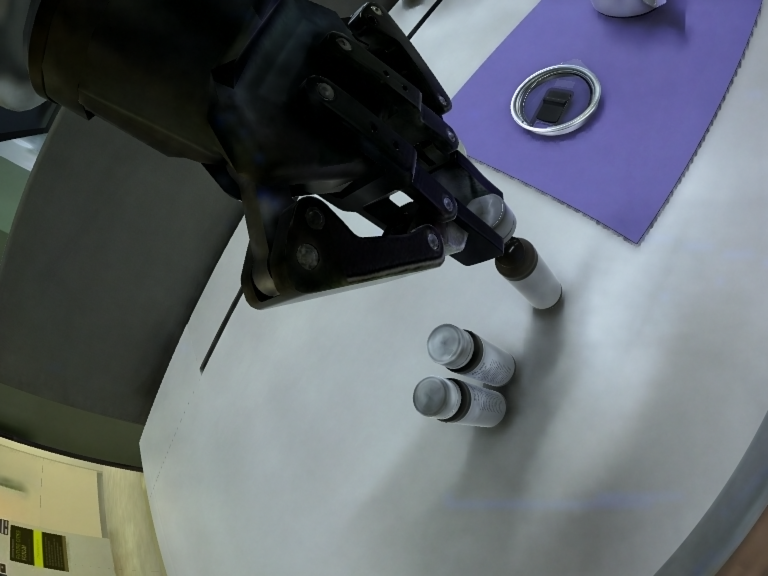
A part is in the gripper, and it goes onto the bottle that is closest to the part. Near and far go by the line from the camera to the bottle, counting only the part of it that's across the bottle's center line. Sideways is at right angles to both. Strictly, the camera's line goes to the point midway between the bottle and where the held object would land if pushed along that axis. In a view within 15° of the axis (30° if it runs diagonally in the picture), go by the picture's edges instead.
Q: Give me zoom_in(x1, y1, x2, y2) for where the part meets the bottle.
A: zoom_in(470, 200, 570, 300)
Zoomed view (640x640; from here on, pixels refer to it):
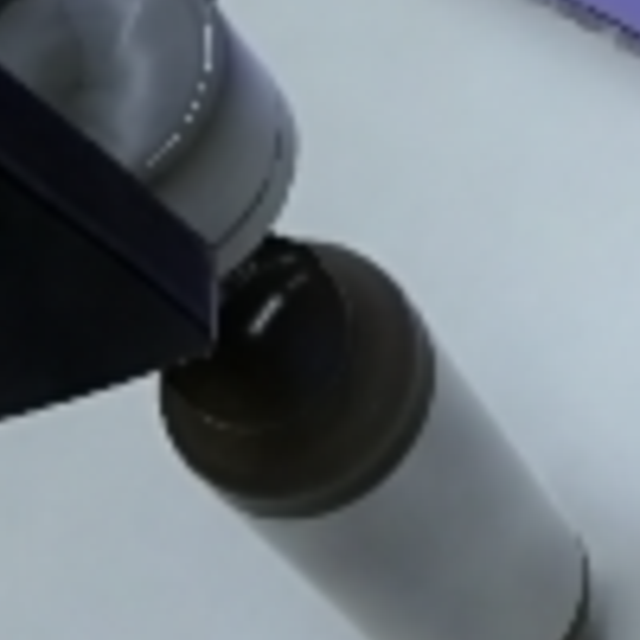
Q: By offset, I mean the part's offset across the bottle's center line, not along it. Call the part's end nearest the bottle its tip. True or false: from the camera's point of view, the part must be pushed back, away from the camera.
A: True
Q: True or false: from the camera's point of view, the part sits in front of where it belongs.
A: True
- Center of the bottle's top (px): [241, 319]
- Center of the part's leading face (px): [163, 174]
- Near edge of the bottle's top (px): [295, 381]
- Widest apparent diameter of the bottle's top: 194 px
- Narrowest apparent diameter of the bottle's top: 159 px
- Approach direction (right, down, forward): [0.64, 0.35, 0.68]
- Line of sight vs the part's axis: 39°
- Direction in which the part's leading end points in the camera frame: [0.63, 0.35, 0.69]
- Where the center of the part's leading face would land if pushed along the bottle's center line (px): [295, 326]
